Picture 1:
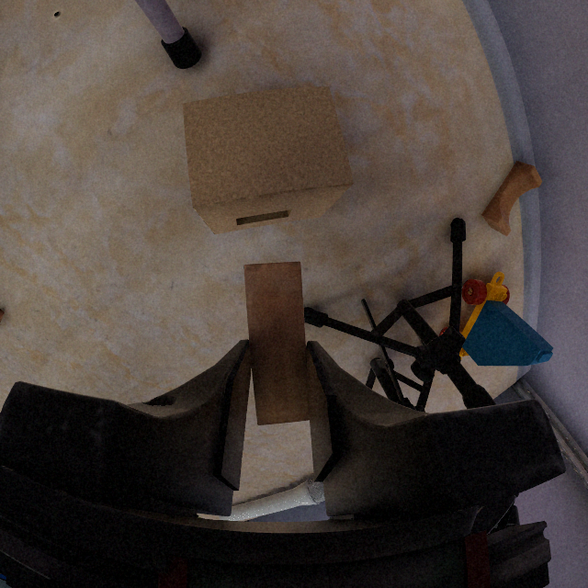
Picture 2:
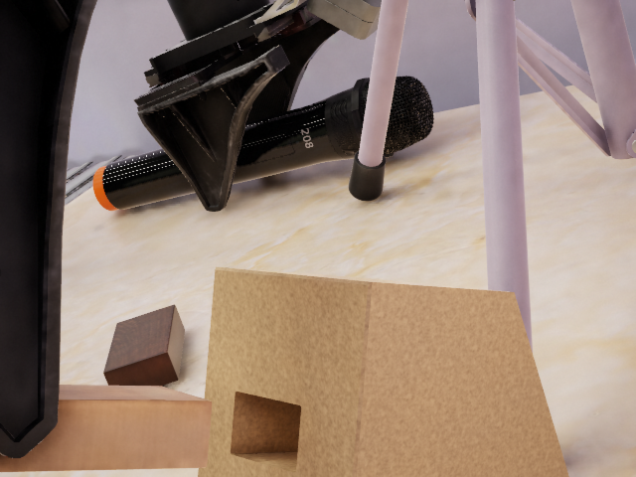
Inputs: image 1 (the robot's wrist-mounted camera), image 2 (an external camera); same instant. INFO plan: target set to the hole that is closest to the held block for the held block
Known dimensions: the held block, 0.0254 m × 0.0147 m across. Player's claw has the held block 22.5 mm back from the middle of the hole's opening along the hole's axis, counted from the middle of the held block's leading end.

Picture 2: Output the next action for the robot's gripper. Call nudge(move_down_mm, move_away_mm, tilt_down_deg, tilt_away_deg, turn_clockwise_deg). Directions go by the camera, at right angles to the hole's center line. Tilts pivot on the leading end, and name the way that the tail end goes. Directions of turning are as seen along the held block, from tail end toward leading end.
nudge(1.5, 0.2, 1, -7, 0)
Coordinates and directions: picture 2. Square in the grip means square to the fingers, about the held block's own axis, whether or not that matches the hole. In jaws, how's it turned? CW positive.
+6°
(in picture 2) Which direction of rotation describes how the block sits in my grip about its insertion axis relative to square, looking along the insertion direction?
Clockwise
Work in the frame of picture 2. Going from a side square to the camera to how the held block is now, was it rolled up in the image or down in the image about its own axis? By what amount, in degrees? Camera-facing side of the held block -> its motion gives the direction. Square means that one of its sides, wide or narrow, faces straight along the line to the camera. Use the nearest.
down, 9°
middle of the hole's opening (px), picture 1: [263, 217]
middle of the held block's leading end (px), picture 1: [271, 263]
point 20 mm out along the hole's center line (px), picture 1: [270, 258]
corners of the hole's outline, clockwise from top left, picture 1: [235, 218], [292, 209], [288, 216], [237, 225]
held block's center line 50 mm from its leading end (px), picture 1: [278, 368]
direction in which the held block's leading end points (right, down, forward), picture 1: [-0.06, -1.00, -0.04]
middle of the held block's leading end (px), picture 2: [184, 425]
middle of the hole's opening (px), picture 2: [264, 430]
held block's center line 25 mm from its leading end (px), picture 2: [79, 425]
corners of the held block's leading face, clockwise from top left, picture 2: [163, 385], [213, 400], [207, 468], [157, 448]
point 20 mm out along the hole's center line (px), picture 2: [193, 432]
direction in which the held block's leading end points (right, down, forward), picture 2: [0.84, 0.07, 0.53]
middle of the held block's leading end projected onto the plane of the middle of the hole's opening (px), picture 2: [264, 424]
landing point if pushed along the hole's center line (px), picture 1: [263, 216]
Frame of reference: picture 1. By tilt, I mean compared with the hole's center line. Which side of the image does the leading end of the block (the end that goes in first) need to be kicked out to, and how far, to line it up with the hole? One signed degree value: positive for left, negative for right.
7°
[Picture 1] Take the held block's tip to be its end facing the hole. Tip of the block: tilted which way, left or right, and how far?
7° to the right
